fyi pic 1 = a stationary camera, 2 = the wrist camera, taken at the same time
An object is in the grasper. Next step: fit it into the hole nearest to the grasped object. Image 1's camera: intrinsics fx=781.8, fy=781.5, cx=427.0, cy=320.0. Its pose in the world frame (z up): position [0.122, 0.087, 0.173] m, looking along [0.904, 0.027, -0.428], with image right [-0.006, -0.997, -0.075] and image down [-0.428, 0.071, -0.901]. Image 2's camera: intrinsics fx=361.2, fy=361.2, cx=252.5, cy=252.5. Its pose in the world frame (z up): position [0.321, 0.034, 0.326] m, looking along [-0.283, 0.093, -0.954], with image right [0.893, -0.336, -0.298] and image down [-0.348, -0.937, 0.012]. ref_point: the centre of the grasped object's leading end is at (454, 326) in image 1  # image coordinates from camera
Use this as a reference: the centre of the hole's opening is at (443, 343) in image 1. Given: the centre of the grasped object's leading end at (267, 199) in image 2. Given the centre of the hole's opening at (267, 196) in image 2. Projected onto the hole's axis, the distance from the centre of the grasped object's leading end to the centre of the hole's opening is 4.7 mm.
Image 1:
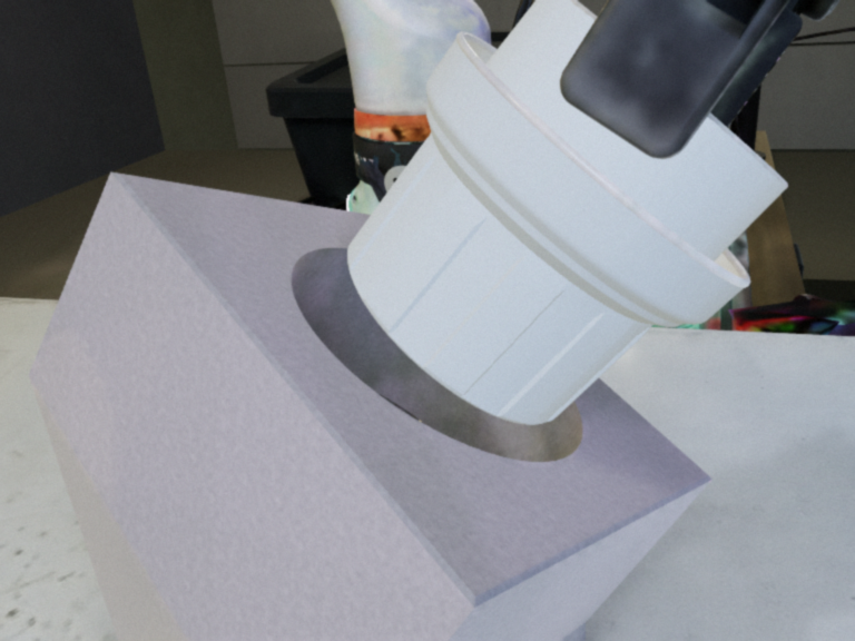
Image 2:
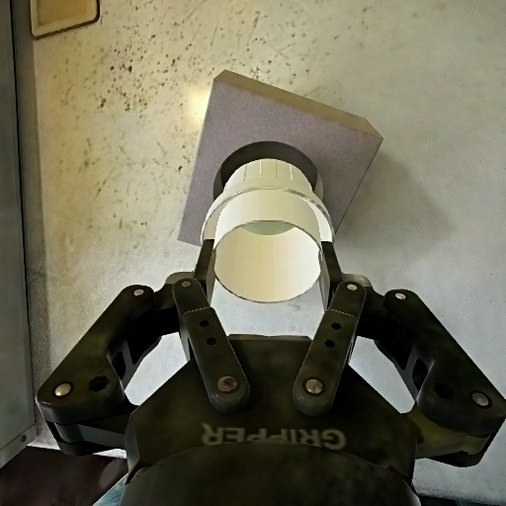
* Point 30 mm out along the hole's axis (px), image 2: (266, 216)
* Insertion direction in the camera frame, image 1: [-0.50, 0.79, 0.37]
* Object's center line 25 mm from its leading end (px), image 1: (529, 241)
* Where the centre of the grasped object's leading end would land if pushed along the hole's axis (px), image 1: (443, 343)
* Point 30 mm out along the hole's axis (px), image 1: (516, 230)
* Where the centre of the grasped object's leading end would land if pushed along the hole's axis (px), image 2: (267, 196)
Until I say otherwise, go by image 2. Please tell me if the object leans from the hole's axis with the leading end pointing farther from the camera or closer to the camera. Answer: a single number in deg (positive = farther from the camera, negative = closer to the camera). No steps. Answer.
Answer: -8
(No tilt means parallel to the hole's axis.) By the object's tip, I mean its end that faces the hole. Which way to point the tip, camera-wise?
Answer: Away from the camera.
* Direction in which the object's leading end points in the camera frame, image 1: [-0.60, 0.70, 0.37]
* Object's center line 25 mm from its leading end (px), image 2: (267, 221)
